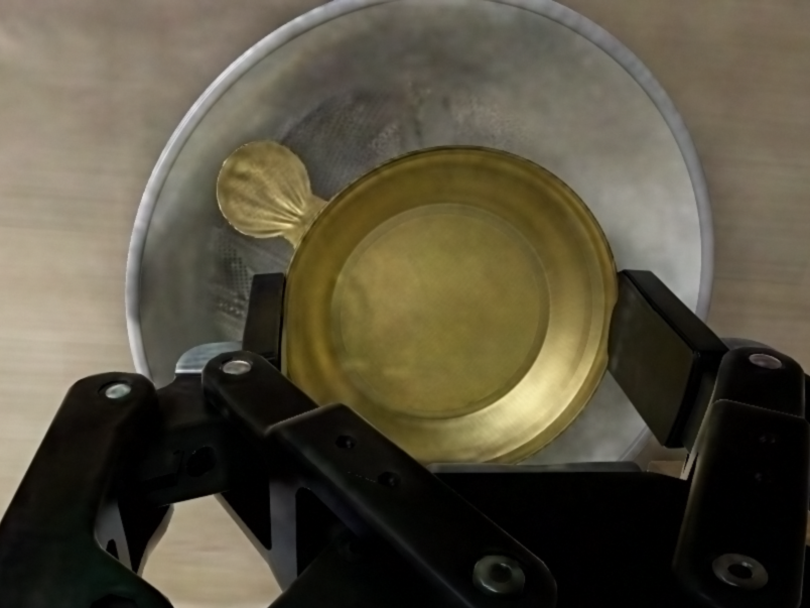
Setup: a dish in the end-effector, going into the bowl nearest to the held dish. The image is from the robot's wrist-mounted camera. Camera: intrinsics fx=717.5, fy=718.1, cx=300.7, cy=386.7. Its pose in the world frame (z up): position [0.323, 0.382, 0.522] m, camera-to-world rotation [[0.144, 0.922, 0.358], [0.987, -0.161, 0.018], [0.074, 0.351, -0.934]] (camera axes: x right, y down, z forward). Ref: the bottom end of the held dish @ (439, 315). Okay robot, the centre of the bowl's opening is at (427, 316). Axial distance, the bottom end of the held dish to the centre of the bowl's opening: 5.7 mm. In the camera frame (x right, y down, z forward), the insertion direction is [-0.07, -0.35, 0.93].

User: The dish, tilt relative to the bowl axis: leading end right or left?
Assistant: Right

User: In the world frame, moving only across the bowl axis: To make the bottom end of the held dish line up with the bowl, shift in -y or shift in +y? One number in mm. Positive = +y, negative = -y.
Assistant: -1

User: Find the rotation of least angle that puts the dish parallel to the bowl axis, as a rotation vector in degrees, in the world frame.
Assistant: [-3, 4, 0]

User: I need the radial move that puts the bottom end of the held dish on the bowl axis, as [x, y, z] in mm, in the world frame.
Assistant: [1.4, -1.4, 0.0]

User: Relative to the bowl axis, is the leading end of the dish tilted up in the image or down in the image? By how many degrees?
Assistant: Down, 3.8°

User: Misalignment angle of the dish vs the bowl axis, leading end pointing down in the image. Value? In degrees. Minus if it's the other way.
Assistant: 3.8

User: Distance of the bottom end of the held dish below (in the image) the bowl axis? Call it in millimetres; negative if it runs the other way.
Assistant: -2

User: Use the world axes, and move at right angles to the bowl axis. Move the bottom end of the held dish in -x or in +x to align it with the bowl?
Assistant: +x
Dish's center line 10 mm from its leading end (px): (447, 324)
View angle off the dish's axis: 15.6°
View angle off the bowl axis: 20.6°
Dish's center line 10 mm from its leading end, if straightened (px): (450, 327)
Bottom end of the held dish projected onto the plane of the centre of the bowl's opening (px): (433, 309)
